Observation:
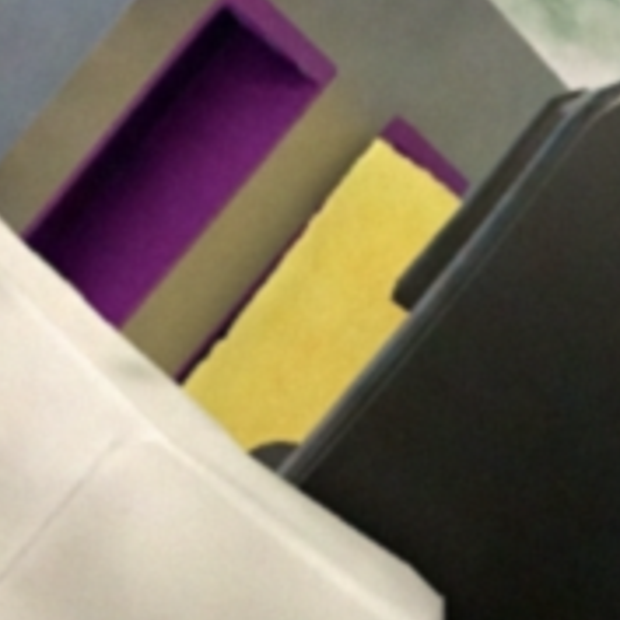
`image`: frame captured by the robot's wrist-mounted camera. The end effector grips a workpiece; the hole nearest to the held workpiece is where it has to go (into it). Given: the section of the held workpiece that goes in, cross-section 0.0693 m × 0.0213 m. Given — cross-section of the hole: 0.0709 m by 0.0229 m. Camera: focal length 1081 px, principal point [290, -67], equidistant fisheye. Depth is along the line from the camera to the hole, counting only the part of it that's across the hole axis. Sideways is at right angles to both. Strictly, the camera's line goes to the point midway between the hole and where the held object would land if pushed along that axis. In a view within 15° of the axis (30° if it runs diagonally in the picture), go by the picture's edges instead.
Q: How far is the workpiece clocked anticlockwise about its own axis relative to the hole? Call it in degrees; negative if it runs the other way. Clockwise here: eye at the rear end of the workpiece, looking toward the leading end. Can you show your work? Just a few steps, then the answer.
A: Across its leading end, its midline runs from [162, 466] to [410, 160]
Matched to the hole, that would run from [155, 463] to [416, 164]
So it's rolled about 3° anticlockwise
Answer: 3
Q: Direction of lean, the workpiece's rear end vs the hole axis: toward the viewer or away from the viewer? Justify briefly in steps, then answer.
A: If it were straight, the workpiece would be seen about 47° from end-on
It's seen about 51° from end-on
Its rear end leans 51 - 47 = 4° away from the viewer, so its leading end points toward the viewer
Answer: away
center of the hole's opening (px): [287, 325]
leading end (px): [284, 320]
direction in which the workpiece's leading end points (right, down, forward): [-0.52, -0.32, 0.79]
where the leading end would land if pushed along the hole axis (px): [282, 318]
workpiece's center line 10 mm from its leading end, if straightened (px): [313, 354]
